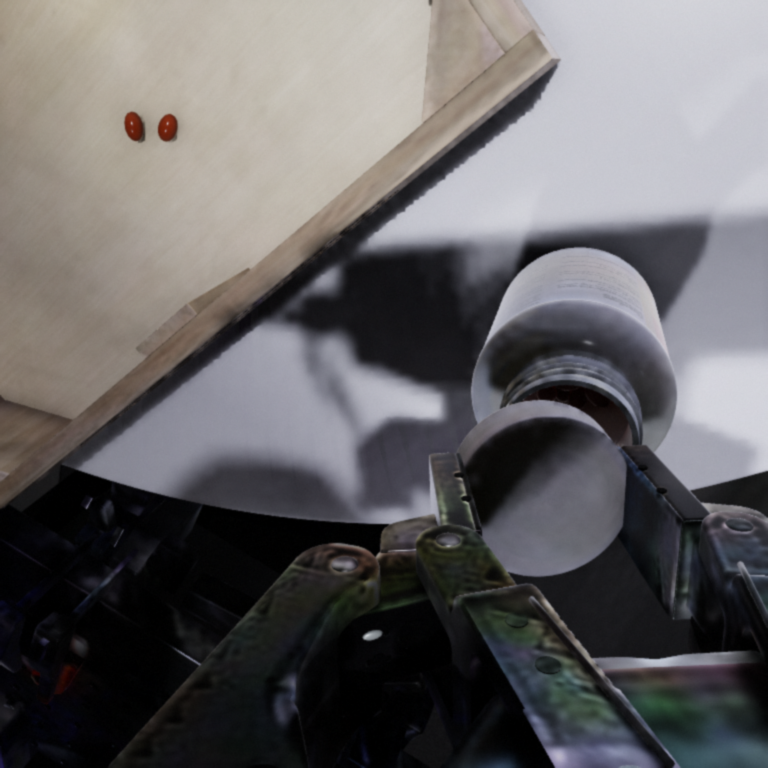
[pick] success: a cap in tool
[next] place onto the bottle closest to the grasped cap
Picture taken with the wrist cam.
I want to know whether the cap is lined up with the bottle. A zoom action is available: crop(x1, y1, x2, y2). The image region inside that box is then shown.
crop(378, 230, 768, 620)
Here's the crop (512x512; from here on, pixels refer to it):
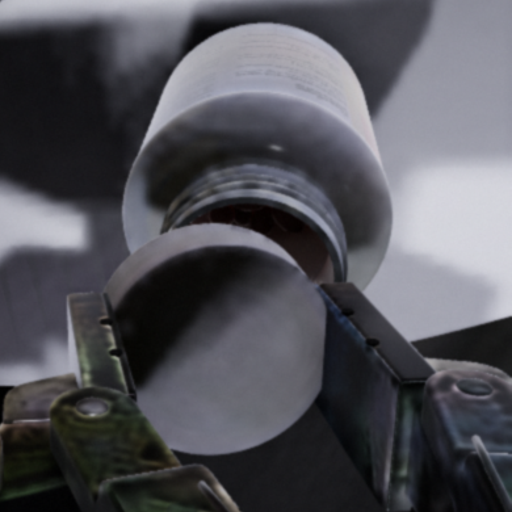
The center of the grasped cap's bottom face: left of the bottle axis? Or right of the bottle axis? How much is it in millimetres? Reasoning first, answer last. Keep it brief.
Leading end at (204, 327), bottle at (248, 278)
Gap along the axis ≈ 13.3 mm
Pushed straight on, it lands at (209, 292)
Its miss has a component of 36.8 px left
Scale that way ≈ 5.36 px/mm
Offset = 36.8 / 5.36 = 6.9 mm
Final answer: 6.9 mm left
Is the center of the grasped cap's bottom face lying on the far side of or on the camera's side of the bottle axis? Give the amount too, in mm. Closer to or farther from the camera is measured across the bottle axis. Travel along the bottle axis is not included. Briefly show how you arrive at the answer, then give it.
Leading end at (204, 327), bottle at (248, 278)
Gap along the axis ≈ 13.3 mm
Pushed straight on, it lands at (209, 292)
Its miss has a component of 18.5 px away from the camera
Scale that way ≈ 4.57 px/mm
Offset = 18.5 / 4.57 = 4.0 mm
Final answer: 4.0 mm to the far side
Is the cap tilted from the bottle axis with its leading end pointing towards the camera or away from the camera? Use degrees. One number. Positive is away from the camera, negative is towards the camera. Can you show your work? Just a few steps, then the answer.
Leading end at (204, 327)
10 mm back along its center line: (217, 352)
If it were straight, that would be at (199, 358)
The difference has a component of 6.6 px towards the camera
At about 4.94 px/mm, that's 6.6 / 4.94 = 1.3 mm
Its rear end leans asin(1.3 / 10) = 7° that way, so its leading end points away from the camera
Final answer: +7
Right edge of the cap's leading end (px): (313, 330)
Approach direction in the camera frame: [0.26, -0.40, 0.88]
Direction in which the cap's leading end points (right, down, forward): [-0.02, -0.29, 0.96]
